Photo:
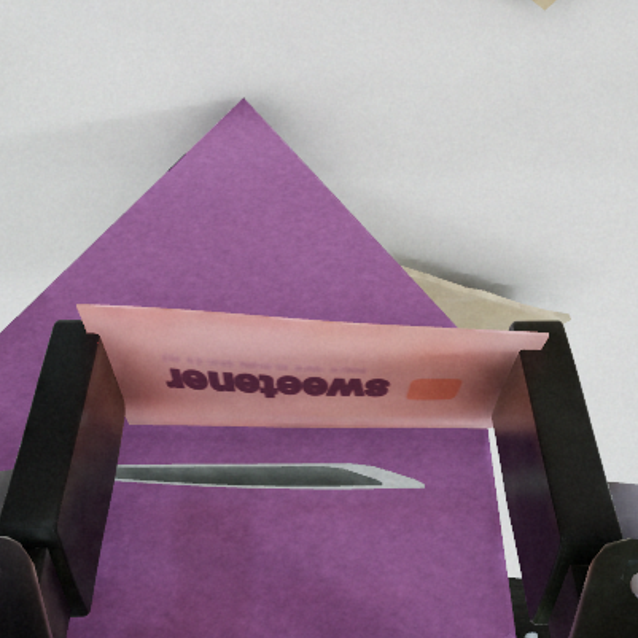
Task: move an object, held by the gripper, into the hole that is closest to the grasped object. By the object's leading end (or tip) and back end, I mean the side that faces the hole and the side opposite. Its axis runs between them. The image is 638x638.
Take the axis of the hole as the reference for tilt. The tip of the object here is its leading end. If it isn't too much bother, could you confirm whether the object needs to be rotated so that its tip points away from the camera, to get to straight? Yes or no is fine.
No

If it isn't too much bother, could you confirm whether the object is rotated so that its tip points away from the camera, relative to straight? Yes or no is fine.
Yes

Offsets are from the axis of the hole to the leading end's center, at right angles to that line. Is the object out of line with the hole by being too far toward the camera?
Yes

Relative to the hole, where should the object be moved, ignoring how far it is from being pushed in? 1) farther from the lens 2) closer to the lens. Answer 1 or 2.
1

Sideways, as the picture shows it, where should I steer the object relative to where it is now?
Further left

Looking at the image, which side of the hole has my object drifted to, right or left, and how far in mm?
Right, 17.3 mm

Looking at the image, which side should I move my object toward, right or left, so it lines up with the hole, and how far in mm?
Left, 17.3 mm
